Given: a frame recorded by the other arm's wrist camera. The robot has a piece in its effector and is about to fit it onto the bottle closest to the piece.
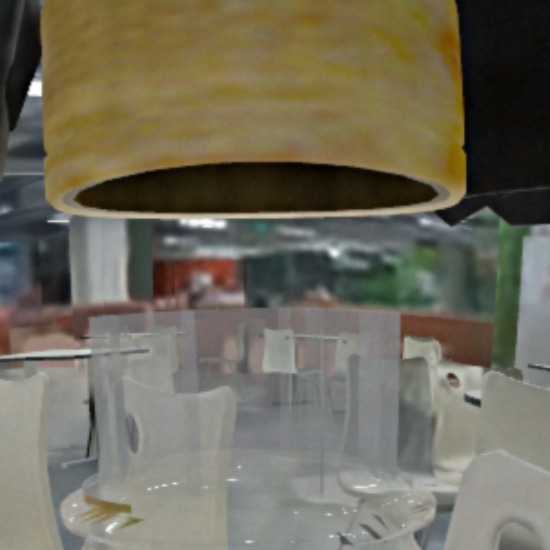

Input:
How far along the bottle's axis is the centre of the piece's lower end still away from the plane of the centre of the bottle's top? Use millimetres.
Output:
8.8 mm
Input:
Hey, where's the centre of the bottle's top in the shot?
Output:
x=242, y=306
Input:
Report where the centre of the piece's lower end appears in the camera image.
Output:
x=256, y=195
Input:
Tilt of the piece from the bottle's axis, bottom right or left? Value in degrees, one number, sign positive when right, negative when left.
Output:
+1
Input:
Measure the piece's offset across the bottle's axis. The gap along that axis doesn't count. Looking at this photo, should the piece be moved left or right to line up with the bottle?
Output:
It should be moved left.
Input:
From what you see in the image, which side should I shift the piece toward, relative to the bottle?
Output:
The left
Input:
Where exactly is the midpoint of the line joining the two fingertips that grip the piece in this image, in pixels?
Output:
x=248, y=203
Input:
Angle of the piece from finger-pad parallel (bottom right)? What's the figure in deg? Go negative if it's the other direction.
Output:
+1
